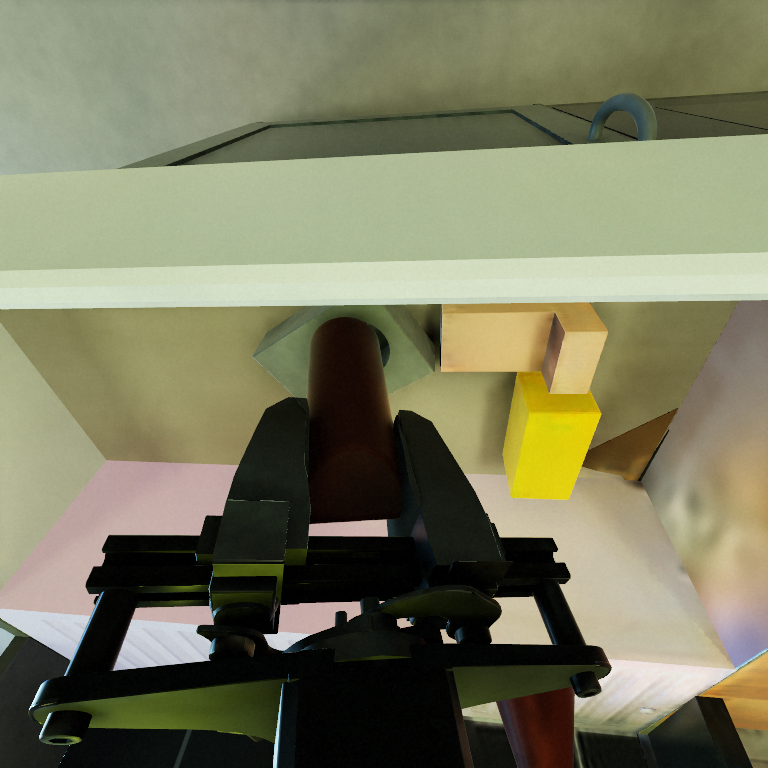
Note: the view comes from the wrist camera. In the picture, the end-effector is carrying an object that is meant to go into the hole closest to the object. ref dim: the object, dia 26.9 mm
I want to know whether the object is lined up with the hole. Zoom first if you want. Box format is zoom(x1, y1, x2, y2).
zoom(120, 250, 450, 580)
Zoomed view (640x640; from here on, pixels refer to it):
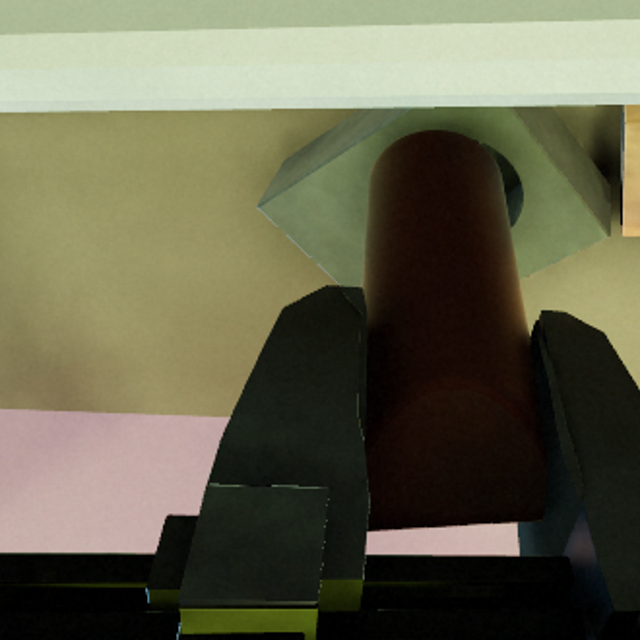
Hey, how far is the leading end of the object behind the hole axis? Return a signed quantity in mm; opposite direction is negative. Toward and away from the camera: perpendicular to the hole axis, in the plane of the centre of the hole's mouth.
-5
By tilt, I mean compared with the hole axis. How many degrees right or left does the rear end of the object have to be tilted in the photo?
11° left.
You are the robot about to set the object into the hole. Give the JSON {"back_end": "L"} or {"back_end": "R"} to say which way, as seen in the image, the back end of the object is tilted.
{"back_end": "R"}
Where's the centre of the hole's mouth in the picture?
[457, 194]
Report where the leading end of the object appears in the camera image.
[436, 186]
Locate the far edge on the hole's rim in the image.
[443, 243]
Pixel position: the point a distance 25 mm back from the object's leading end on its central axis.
[440, 265]
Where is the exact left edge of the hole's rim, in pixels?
[392, 175]
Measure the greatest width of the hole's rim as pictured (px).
134
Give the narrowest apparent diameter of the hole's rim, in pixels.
108
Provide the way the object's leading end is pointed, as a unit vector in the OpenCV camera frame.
[-0.11, -0.64, 0.76]
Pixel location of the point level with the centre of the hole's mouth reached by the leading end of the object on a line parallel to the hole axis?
[440, 170]
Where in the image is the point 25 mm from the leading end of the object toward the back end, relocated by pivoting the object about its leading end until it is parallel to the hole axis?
[412, 264]
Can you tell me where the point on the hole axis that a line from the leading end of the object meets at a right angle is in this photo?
[453, 210]
